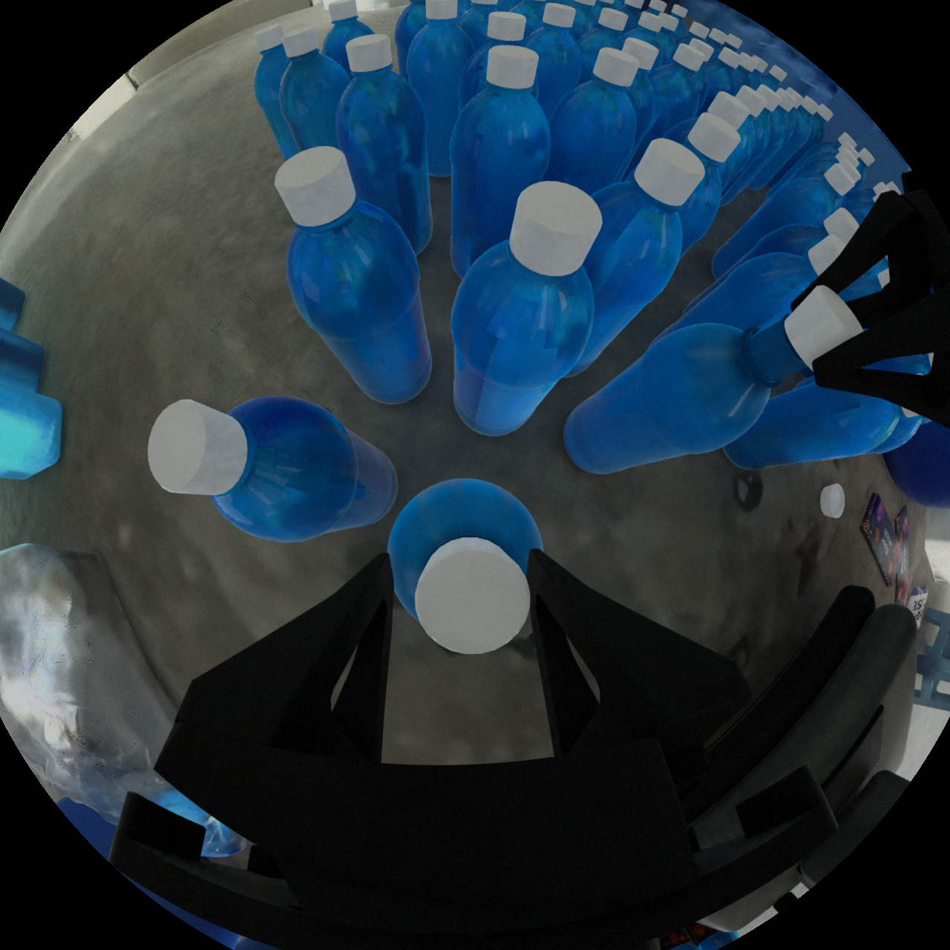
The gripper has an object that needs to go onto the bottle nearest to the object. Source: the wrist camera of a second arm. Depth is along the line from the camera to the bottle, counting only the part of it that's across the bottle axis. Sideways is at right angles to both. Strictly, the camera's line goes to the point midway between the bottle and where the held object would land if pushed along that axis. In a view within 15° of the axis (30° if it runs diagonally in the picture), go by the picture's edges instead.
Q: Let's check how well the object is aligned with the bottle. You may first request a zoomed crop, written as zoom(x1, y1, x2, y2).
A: zoom(740, 280, 870, 410)
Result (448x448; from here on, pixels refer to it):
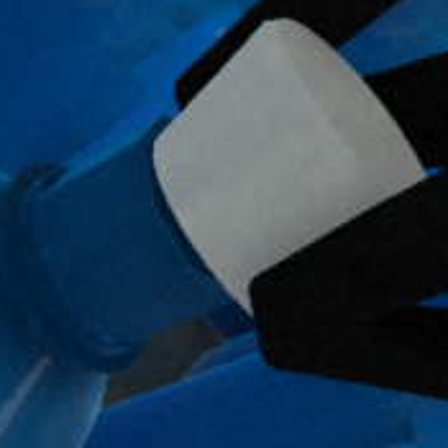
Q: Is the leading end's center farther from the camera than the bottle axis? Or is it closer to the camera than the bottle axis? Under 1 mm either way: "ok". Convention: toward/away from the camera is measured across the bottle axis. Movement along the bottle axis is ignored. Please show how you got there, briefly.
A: Leading end at (238, 233), bottle at (200, 205)
Gap along the axis ≈ 7.0 mm
Pushed straight on, it lands at (200, 251)
Its miss has a component of 19.3 px closer to the camera
Scale that way ≈ 3.58 px/mm
Offset = 19.3 / 3.58 = 5.4 mm
=> Closer
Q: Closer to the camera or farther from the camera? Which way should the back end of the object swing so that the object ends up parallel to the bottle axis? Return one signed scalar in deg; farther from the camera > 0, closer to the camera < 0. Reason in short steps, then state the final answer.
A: If it were straight, the object would be seen about 60° from end-on
It's seen about 68° from end-on
Its back end leans 68 - 60 = 8° farther from the camera, so its leading end points closer to the camera
=> -8
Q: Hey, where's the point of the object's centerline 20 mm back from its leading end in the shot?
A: (340, 137)
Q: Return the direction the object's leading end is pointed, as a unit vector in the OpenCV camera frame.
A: [-0.07, 0.34, 0.94]
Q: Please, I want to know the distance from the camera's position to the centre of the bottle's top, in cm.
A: 18.7 cm
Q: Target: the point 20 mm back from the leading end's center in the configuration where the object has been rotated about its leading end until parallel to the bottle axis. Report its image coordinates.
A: (356, 177)
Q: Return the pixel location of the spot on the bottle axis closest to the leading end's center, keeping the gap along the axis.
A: (237, 186)
